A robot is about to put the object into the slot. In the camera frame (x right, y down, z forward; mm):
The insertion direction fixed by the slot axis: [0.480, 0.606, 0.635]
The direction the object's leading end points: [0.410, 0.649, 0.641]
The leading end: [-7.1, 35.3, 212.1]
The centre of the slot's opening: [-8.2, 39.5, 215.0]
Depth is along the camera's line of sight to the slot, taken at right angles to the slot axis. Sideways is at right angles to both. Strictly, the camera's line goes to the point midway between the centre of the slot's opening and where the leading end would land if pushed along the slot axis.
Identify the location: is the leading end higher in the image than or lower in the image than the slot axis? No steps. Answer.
Higher
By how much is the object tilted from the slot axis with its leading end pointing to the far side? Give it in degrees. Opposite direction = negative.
2
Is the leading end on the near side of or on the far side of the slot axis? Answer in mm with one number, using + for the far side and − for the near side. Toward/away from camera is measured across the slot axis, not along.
-1
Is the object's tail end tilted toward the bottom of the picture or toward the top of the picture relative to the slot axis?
Up
